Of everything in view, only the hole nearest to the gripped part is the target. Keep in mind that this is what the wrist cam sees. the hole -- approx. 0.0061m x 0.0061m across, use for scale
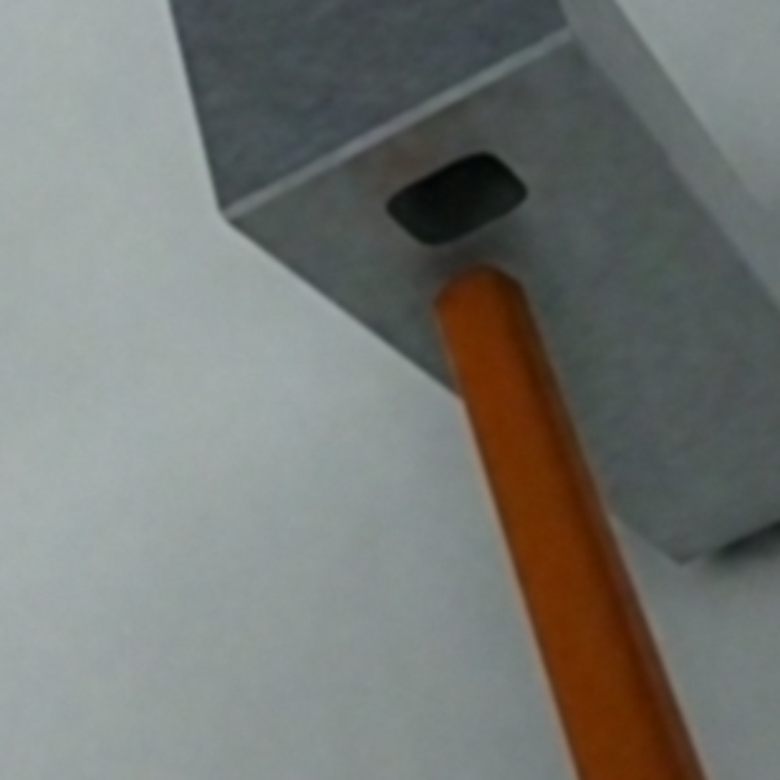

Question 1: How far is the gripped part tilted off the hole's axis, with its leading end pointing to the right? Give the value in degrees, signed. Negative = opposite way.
-0.2

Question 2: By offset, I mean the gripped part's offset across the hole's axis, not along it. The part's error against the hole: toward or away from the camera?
Away

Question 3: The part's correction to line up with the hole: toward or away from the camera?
Toward

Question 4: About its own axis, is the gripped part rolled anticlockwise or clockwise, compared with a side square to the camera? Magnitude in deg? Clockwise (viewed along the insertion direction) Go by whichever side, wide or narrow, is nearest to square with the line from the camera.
Anticlockwise, 22.6 deg

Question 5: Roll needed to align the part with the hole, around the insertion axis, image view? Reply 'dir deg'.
cw 6.9

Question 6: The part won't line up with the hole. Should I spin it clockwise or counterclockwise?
Spin it 6.9° clockwise.

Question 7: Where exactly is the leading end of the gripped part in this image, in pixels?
(475, 287)

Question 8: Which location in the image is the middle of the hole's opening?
(457, 200)

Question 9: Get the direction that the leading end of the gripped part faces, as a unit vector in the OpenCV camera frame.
[-0.29, -0.76, 0.59]

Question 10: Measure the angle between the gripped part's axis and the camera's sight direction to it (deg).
59.3 deg

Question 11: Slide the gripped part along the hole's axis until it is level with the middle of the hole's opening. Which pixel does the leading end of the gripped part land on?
(468, 267)

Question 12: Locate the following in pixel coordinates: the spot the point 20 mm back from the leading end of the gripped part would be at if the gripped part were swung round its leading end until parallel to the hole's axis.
(602, 665)
